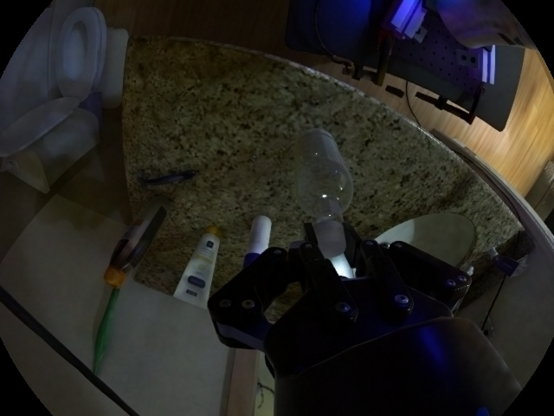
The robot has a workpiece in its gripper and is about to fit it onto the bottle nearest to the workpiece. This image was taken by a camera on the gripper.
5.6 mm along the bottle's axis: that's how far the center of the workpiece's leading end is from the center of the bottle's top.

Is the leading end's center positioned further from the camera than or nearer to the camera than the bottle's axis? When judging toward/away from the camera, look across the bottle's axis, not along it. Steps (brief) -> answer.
Leading end at [326, 230], bottle at [330, 221]
Gap along the axis ≈ 5.6 mm
Pushed straight on, it lands at [326, 225]
Its miss has a component of 3.4 px further from the camera
Scale that way ≈ 0.86 px/mm
Offset = 3.4 / 0.86 = 4.0 mm
Answer: Further

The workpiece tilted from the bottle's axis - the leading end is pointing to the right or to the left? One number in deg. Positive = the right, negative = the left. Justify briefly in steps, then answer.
Leading end at [326, 230]
10 mm back along its center line: [328, 241]
If it were straight, that would be at [328, 239]
The difference has a component of 0.2 px to the left
At about 1.26 px/mm, that's 0.2 / 1.26 = 0.2 mm
Its rear end leans asin(0.2 / 10) = 1° that way, so its leading end points to the right
Answer: +1

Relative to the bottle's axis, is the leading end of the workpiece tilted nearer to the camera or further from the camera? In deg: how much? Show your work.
If it were straight, the workpiece would be seen about 47° from end-on
It's seen about 55° from end-on
Its rear end leans 55 - 47 = 8° further from the camera, so its leading end points nearer to the camera
Answer: 8 degrees nearer

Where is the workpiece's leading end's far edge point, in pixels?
[328, 239]

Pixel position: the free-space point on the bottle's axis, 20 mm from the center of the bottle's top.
[333, 239]

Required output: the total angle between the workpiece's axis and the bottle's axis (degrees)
9

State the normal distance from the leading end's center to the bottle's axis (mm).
5.7
